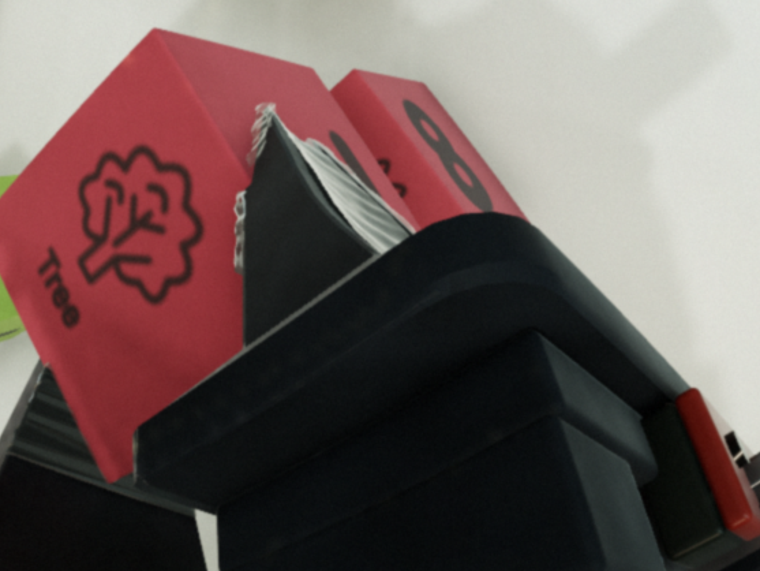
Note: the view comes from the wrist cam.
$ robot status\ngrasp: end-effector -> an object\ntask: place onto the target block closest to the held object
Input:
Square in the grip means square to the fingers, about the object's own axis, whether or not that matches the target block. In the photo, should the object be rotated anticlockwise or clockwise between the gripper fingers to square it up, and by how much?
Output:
It should be rotated 2° anticlockwise between the fingers.

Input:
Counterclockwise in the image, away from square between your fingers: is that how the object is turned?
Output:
No

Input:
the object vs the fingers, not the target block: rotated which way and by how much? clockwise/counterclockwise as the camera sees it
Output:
clockwise, 2°

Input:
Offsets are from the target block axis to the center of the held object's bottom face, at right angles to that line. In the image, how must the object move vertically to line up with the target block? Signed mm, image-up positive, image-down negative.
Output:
-2 mm

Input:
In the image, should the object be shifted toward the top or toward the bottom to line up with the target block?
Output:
Toward the bottom

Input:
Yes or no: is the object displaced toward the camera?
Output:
No

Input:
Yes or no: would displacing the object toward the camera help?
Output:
Yes

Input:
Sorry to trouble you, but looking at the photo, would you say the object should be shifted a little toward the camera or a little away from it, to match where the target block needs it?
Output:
toward

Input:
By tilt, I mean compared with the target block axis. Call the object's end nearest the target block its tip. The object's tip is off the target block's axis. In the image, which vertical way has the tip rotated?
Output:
Down

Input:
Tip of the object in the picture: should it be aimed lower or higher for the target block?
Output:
higher

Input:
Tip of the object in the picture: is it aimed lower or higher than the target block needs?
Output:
lower

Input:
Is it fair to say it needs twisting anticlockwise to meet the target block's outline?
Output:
Yes
